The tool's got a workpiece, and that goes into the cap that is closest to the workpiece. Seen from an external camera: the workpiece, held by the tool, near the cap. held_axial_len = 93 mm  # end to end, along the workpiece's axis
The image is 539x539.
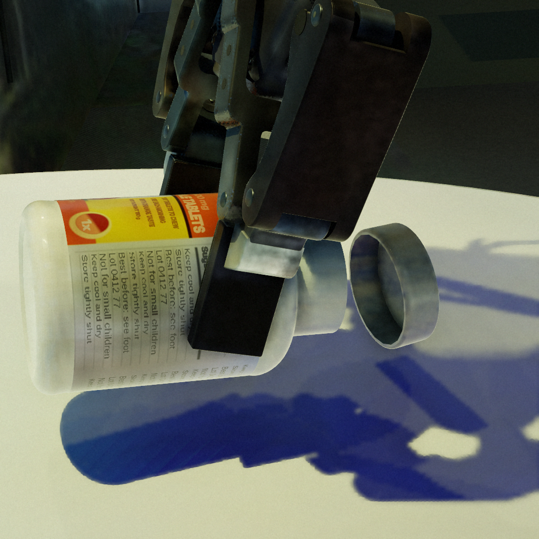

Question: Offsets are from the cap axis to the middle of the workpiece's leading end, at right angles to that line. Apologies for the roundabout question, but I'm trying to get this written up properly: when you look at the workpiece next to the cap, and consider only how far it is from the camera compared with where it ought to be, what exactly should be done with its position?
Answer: Move it farther from the camera

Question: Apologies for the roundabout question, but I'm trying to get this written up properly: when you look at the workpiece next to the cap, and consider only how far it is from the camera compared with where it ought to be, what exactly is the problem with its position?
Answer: It's too close to the camera
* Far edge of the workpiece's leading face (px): [309, 282]
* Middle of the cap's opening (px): [376, 289]

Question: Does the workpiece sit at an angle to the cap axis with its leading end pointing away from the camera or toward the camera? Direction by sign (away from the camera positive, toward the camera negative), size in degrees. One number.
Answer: -2.3

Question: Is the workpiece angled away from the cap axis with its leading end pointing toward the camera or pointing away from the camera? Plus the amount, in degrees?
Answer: Toward, 2.3 degrees
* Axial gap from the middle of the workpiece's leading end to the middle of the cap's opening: 18.1 mm

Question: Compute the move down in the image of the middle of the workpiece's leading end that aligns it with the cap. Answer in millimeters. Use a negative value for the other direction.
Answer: +7.5

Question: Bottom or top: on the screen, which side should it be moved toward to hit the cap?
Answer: bottom
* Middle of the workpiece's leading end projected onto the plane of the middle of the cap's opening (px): [378, 265]
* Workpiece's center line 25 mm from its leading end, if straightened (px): [254, 295]
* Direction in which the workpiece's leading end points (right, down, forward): [0.95, -0.06, 0.29]
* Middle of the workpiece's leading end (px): [327, 277]

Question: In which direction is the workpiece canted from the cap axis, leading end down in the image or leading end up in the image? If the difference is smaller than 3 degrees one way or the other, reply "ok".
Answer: Down

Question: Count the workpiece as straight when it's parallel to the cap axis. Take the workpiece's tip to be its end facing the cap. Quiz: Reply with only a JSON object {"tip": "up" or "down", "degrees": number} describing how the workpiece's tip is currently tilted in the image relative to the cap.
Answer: {"tip": "down", "degrees": 9.3}
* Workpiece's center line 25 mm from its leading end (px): [250, 282]
